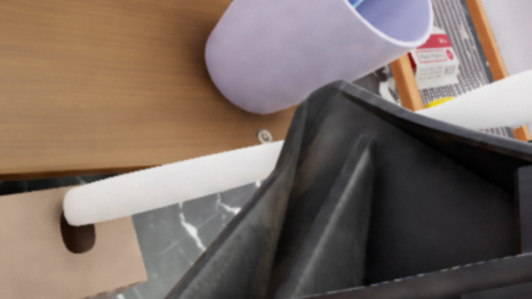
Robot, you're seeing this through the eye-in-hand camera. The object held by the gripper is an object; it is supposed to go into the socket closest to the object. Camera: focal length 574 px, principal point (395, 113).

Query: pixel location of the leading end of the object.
(67, 209)
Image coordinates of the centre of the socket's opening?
(78, 229)
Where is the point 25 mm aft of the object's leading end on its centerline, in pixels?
(112, 198)
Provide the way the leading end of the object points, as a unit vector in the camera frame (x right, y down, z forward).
[-0.87, 0.22, 0.45]
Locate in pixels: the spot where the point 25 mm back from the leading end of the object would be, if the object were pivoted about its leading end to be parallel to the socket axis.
(97, 186)
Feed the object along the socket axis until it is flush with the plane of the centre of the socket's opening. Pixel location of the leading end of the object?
(65, 210)
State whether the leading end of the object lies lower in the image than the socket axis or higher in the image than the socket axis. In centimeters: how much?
0.51 cm higher
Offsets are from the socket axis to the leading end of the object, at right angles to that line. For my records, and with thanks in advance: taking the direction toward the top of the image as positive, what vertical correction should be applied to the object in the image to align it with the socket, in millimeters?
-5.1 mm
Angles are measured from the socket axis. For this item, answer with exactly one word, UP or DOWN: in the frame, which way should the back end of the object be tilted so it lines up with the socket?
UP
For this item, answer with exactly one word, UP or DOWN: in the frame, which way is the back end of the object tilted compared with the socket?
DOWN
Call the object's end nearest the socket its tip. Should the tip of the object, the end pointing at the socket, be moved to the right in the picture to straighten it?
Yes
